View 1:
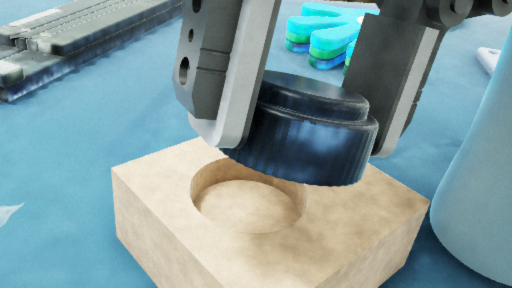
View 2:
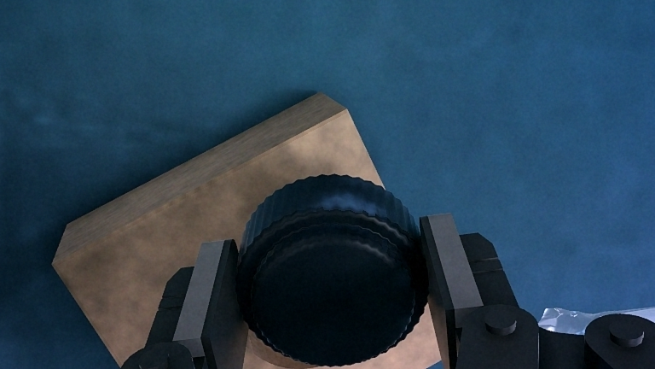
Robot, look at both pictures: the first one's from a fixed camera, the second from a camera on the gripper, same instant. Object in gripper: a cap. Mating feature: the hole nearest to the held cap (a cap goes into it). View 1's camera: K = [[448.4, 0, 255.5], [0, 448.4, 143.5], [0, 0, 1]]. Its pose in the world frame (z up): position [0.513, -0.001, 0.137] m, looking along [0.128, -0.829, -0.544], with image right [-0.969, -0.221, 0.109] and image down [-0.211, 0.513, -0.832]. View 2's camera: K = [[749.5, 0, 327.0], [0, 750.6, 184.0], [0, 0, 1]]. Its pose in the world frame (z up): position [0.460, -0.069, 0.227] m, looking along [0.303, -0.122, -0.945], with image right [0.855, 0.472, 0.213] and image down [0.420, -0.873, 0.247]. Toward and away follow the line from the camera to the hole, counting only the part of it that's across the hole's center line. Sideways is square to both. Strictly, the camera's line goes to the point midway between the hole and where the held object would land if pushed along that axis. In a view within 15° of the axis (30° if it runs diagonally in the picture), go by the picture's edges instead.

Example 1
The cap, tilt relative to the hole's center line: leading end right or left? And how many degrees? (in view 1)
5° left
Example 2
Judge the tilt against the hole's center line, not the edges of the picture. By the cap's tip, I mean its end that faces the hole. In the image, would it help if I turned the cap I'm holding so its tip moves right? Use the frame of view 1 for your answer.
Yes
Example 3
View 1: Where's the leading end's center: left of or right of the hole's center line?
Right
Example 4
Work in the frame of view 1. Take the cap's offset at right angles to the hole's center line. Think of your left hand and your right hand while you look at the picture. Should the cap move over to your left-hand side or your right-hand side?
It should move over to the left-hand side.
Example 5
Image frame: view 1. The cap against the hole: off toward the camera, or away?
toward the camera
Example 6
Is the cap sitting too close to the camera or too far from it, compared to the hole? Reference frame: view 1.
Too close
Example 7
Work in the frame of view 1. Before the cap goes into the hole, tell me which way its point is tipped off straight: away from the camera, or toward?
Toward
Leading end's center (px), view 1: (287, 155)
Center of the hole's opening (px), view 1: (249, 190)
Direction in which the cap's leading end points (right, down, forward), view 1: [-0.23, 0.93, 0.27]
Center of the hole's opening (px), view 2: (307, 299)
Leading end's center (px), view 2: (331, 253)
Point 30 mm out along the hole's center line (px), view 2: (330, 348)
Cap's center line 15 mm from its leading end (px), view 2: (332, 292)
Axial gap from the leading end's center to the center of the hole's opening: 0.0329 m
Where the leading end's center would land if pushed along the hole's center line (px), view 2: (304, 212)
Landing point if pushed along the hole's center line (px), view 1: (272, 241)
